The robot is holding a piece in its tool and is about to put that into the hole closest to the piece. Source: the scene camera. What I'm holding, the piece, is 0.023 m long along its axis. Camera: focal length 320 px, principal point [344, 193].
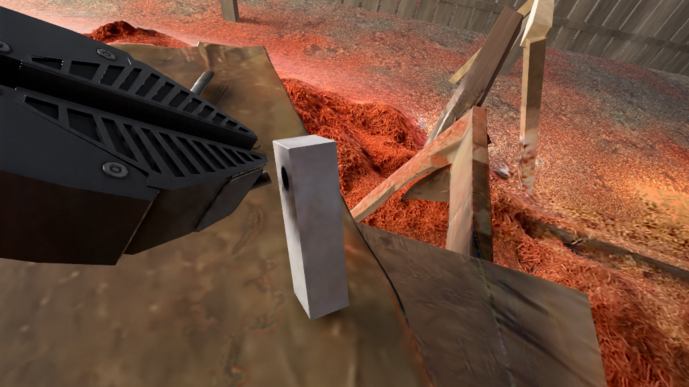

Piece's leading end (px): [270, 176]
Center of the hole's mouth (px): [285, 178]
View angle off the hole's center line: 76.2 degrees
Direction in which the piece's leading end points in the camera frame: [0.91, -0.37, 0.19]
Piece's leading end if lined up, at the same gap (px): [275, 180]
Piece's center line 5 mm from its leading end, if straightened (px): [257, 179]
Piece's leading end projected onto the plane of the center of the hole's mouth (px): [279, 175]
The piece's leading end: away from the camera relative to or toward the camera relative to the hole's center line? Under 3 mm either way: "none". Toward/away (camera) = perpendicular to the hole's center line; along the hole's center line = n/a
Away
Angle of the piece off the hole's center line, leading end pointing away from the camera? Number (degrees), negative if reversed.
-11.6
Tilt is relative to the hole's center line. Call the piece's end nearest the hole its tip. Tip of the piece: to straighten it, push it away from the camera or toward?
Away
